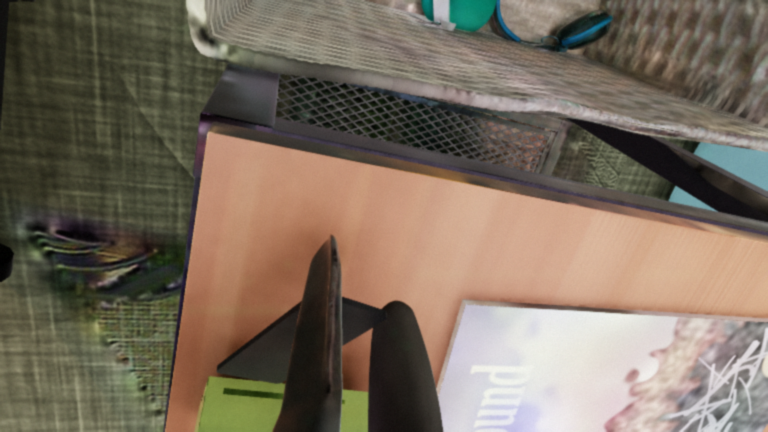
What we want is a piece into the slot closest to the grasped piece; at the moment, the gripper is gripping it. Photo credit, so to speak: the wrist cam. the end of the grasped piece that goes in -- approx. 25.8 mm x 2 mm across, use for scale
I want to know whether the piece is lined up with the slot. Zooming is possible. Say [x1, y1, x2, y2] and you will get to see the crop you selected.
[130, 172, 390, 432]
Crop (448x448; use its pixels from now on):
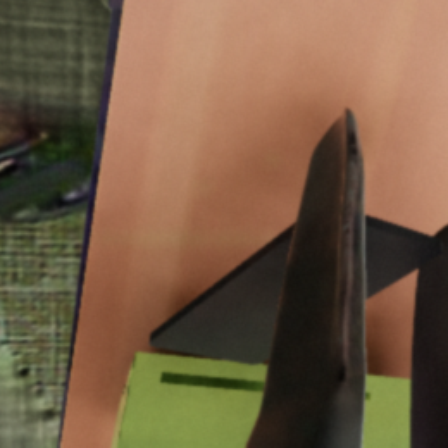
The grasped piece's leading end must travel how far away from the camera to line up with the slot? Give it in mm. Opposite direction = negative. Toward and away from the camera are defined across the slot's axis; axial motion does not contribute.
9.0
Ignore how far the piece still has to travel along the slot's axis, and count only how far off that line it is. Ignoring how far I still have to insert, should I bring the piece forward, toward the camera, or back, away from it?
I should bring it back.
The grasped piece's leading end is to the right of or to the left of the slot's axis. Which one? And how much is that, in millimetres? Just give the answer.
left, 5.3 mm
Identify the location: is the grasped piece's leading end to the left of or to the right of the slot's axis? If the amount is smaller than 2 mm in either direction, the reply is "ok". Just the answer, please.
left
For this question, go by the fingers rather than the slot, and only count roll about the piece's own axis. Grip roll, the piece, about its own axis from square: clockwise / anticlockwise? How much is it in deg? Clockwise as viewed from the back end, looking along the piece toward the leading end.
anticlockwise, 1.1°
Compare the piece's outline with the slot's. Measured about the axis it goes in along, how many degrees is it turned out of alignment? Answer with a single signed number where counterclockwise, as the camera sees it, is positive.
+2.3 degrees
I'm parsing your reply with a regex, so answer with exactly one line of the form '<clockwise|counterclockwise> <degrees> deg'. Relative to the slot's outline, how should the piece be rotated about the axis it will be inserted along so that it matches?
clockwise 2.3 deg
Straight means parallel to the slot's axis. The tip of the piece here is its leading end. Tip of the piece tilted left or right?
Left
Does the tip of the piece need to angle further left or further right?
Further right
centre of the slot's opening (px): [214, 382]
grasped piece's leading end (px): [203, 351]
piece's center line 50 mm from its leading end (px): [332, 264]
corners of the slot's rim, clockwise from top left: [161, 372], [266, 381], [266, 392], [160, 382]
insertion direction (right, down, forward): [-0.37, 0.62, 0.70]
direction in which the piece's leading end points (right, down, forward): [-0.63, 0.51, 0.59]
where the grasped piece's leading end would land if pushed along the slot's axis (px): [179, 408]
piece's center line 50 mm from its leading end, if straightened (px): [252, 240]
